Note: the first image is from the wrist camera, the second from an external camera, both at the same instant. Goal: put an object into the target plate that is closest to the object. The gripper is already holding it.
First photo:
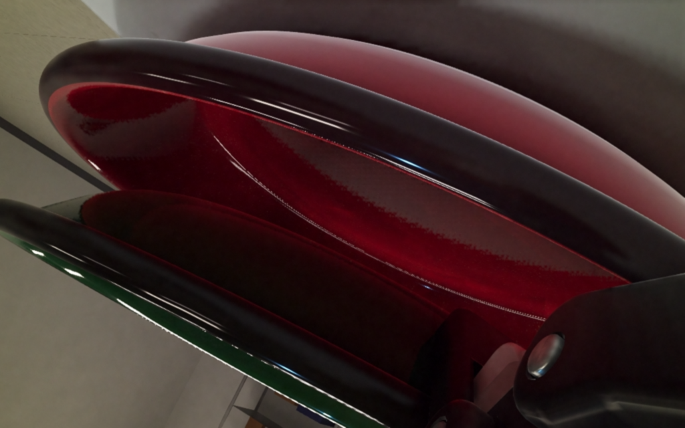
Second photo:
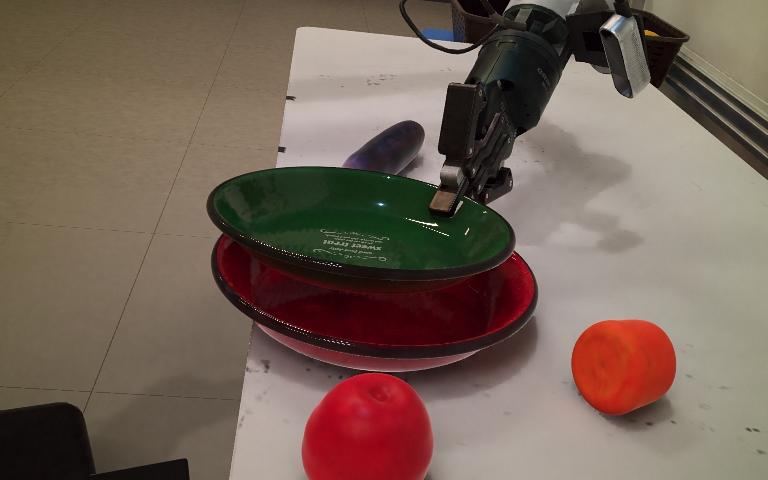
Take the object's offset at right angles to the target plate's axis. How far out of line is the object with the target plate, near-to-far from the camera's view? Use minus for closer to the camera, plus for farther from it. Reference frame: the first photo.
+11.6 mm

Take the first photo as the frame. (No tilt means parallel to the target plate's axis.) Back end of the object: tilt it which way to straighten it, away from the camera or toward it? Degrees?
Away from the camera, 5°

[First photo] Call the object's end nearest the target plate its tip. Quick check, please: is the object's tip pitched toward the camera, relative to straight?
No

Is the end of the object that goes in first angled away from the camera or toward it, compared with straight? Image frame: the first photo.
away

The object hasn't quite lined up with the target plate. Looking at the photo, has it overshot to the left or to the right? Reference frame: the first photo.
It has overshot to the left.
